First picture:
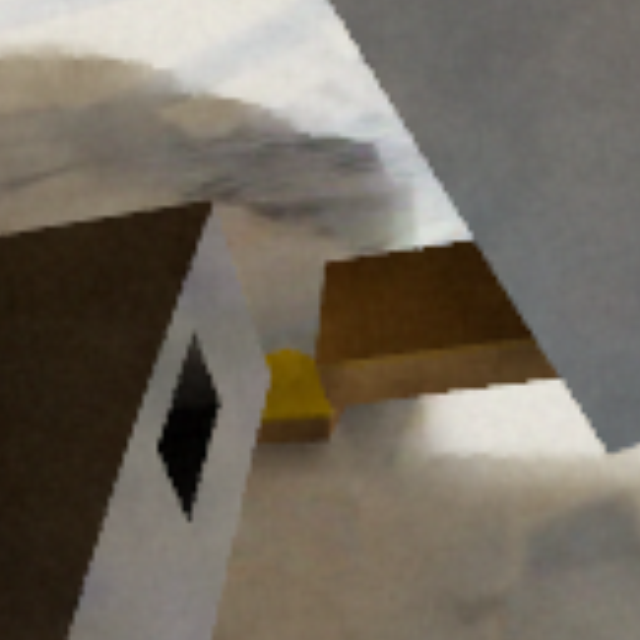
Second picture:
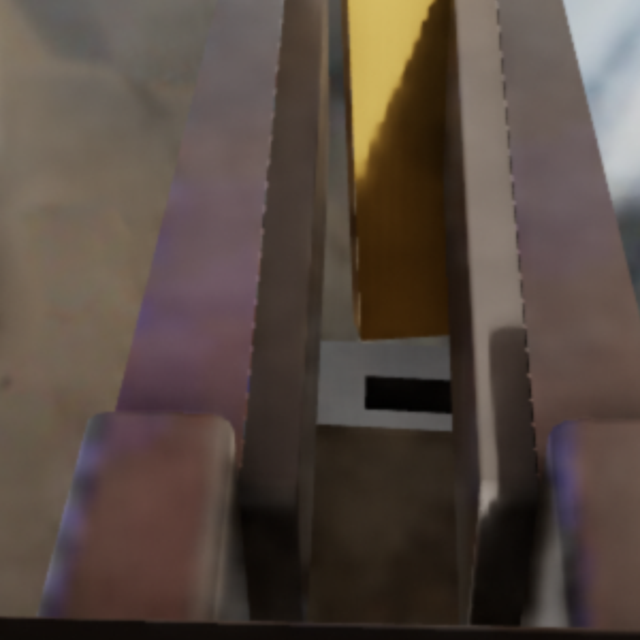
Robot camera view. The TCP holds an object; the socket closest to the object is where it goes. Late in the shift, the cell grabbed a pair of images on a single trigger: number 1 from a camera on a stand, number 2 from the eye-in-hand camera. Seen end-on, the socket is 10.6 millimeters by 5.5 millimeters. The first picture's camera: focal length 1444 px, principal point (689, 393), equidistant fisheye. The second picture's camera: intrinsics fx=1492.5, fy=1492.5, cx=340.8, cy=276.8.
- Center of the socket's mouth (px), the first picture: (190, 424)
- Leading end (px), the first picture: (323, 334)
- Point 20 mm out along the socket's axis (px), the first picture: (532, 381)
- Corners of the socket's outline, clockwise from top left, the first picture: (194, 331), (220, 403), (188, 523), (156, 448)
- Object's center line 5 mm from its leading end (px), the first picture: (410, 322)
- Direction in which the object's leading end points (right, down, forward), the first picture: [-0.99, 0.14, -0.07]
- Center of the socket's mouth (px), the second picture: (423, 395)
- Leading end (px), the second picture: (402, 329)
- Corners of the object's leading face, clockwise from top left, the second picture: (353, 324), (442, 315), (452, 335), (361, 344)
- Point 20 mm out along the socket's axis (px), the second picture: (440, 194)
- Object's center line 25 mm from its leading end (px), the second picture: (402, 48)
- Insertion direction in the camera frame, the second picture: [-0.05, 0.88, 0.48]
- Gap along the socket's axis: 8.6 mm
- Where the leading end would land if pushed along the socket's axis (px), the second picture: (396, 413)
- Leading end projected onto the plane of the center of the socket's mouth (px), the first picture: (182, 353)

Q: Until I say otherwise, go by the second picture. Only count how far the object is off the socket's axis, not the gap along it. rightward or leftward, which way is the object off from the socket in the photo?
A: leftward

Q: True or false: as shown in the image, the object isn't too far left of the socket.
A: False

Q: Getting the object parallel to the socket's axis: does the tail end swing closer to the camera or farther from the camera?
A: Closer

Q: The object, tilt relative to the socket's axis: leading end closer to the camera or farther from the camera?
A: Closer

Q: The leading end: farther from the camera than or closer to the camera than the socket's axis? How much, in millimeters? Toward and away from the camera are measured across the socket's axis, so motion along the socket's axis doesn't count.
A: Closer, 3.3 mm

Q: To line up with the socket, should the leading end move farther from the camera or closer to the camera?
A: Farther

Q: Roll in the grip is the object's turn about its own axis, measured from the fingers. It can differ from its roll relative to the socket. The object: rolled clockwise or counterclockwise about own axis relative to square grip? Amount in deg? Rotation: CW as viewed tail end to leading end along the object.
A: Counterclockwise, 11°

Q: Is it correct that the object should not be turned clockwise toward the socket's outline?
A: No

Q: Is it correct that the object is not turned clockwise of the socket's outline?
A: Yes

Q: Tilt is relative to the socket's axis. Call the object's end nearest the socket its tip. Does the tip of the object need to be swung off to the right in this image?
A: No.

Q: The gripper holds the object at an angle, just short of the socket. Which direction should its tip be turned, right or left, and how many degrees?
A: Left, 4 degrees
